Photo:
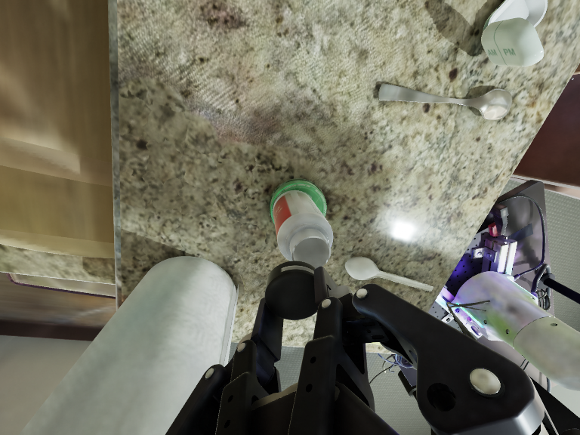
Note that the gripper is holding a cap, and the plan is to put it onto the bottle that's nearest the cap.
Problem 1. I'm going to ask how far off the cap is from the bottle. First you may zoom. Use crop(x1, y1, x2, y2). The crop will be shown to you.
crop(220, 210, 350, 340)
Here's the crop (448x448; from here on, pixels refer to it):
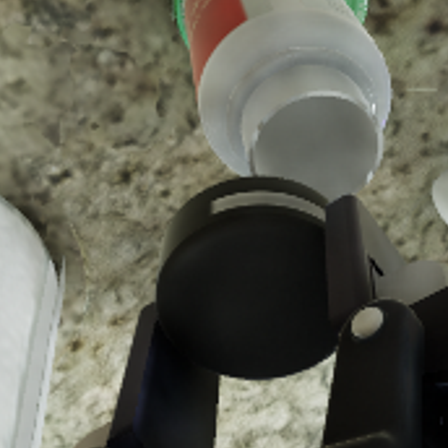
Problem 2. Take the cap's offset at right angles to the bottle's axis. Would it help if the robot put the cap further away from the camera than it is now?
No
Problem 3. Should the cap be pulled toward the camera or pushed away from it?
pulled
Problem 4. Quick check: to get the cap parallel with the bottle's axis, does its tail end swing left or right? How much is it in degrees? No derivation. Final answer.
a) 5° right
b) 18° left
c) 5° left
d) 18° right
a
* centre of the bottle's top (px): (316, 152)
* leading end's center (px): (256, 256)
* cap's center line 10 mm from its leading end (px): (259, 290)
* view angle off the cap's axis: 39°
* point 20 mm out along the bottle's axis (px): (337, 203)
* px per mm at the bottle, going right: 4.4
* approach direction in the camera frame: [-0.12, -0.38, 0.92]
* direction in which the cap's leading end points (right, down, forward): [-0.02, -0.38, 0.93]
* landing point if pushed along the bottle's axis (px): (244, 197)
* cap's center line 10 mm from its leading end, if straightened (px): (264, 289)
